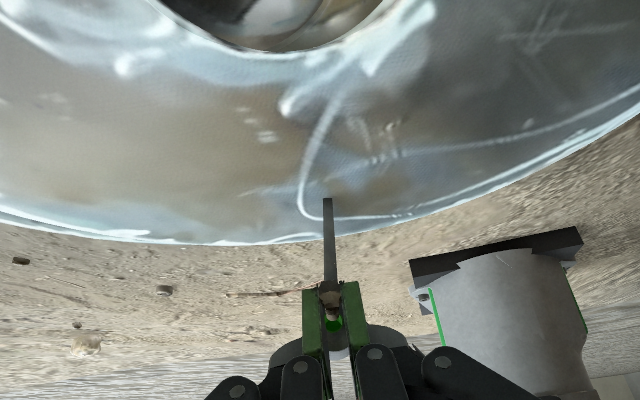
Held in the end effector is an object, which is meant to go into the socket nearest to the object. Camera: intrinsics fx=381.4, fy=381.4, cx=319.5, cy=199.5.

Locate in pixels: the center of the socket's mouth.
(332, 321)
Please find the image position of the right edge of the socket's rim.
(342, 321)
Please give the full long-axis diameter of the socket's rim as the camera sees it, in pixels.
19
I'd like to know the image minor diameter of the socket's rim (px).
19
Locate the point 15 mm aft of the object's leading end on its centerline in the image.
(331, 301)
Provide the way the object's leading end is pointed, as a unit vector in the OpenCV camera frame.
[0.07, 0.62, 0.78]
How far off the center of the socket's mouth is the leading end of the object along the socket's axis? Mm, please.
Hard to tell from nearly end-on: roughly 0 to 17 mm. A side view would settle it.
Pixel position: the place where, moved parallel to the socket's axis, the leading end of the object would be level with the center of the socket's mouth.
(332, 316)
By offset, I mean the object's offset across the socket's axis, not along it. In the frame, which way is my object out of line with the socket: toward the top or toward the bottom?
top
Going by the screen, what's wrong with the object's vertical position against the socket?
It's high
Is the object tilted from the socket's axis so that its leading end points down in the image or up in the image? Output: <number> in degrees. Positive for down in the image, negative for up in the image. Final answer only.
8
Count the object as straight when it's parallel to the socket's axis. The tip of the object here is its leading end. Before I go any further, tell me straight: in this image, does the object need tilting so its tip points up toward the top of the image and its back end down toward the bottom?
Yes
